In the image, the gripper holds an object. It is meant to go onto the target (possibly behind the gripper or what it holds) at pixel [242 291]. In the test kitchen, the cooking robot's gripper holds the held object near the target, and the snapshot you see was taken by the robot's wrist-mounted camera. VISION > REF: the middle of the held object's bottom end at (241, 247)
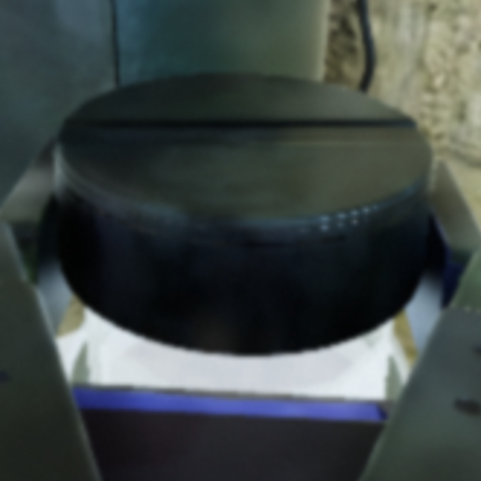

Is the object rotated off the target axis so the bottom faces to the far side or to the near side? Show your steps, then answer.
Bottom at (241, 247)
10 mm back along its center line: (243, 189)
If it were straight, that would be at (244, 191)
The difference has a component of 2.8 px to the far side
At about 3.44 px/mm, that's 2.8 / 3.44 = 0.8 mm
Its upper end leans asin(0.8 / 10) = 5° that way, so its bottom points to the near side
=> near side
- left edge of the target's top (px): (86, 283)
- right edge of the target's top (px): (397, 299)
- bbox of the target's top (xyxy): [84, 209, 395, 405]
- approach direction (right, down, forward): [-0.04, 0.90, 0.43]
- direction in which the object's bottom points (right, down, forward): [-0.04, 0.93, 0.35]
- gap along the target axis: 8.2 mm
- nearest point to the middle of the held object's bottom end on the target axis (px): (244, 248)
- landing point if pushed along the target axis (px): (239, 290)
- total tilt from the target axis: 5°
